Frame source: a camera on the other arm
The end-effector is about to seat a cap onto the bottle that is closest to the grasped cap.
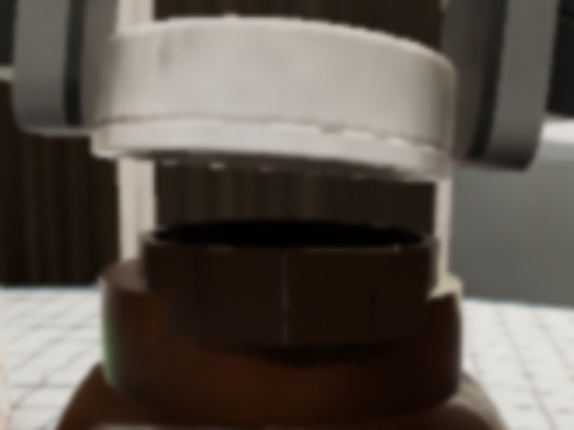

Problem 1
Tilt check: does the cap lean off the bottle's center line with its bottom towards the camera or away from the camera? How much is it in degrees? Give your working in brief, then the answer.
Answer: If it were straight, the cap would be seen about 88° from end-on
It's seen about 93° from end-on
Its upper end leans 93 - 88 = 5° away from the camera, so its bottom points towards the camera
Answer: 5 deg towards
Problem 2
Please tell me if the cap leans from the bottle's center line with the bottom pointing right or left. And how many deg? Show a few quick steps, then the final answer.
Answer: Bottom at [270, 163]
10 mm back along its center line: [278, 75]
If it were straight, that would be at [271, 74]
The difference has a component of 6.4 px right
At about 9.36 px/mm, that's 6.4 / 9.36 = 0.7 mm
Its upper end leans asin(0.7 / 10) = 4° that way, so its bottom points left
Answer: 4 deg left
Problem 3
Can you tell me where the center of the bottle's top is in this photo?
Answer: [288, 232]
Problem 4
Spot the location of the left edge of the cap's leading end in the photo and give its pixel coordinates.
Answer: [94, 155]
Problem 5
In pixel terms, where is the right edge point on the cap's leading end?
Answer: [447, 181]
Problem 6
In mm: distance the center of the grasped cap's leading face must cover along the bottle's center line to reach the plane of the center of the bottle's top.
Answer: 7.7 mm
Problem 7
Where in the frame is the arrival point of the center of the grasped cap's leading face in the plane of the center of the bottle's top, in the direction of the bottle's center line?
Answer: [270, 231]
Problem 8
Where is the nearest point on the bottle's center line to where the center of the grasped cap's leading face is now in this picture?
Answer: [289, 163]
